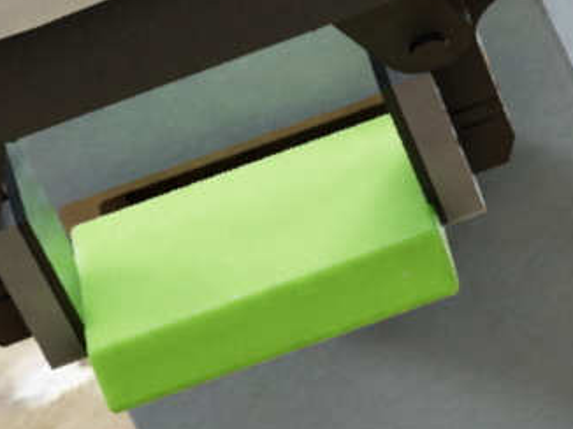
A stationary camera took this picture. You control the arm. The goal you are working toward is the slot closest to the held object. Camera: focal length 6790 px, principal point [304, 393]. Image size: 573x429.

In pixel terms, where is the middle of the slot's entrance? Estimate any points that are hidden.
[279, 181]
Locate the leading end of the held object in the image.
[248, 197]
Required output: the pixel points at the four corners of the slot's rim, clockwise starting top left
[95, 203], [429, 85], [465, 159], [132, 275]
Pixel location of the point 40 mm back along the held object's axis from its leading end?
[266, 301]
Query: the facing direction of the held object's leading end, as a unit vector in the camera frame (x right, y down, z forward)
[-0.07, -0.36, 0.93]
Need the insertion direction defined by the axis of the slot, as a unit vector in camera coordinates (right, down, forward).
[0.13, -0.49, 0.86]
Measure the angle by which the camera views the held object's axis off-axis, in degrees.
20 degrees
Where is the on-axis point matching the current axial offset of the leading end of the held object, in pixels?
[268, 221]
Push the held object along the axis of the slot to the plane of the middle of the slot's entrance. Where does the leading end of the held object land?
[260, 158]
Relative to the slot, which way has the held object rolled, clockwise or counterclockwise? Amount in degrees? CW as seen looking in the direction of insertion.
clockwise, 5 degrees
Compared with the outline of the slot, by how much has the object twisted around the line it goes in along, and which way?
Clockwise, 5°.
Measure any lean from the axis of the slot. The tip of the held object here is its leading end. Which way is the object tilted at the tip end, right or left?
Left
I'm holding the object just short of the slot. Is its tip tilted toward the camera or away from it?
Away from the camera.
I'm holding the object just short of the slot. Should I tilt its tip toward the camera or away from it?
Toward the camera.
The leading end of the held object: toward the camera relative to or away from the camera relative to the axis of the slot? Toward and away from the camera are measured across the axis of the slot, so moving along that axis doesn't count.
toward
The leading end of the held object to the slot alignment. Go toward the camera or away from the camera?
away
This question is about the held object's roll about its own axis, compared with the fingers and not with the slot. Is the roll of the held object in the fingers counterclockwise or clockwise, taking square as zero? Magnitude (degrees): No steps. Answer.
0 degrees
